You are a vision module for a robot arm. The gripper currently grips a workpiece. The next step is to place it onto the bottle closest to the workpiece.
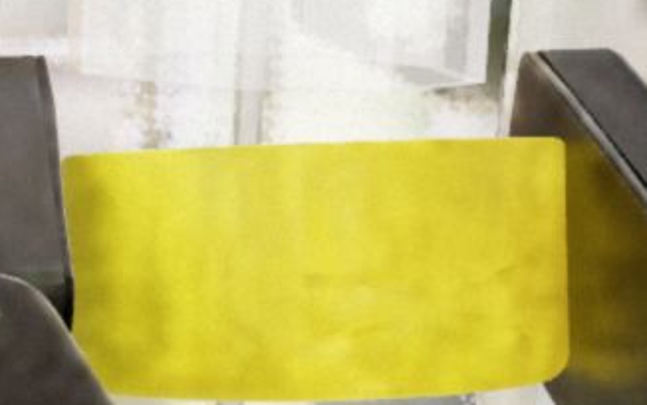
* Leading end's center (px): [308, 147]
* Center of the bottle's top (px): [269, 72]
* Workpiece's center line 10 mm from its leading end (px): [313, 292]
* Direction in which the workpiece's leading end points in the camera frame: [-0.03, -1.00, -0.02]
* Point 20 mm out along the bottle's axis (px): [252, 355]
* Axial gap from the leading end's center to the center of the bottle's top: 5 mm
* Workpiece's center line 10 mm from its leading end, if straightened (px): [299, 289]
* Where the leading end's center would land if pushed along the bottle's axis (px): [313, 74]

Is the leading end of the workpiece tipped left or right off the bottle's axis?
Left

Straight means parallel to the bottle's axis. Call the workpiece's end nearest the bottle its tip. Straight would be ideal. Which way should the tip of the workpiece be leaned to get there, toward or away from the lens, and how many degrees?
Toward the lens, 8°
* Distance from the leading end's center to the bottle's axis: 3 mm
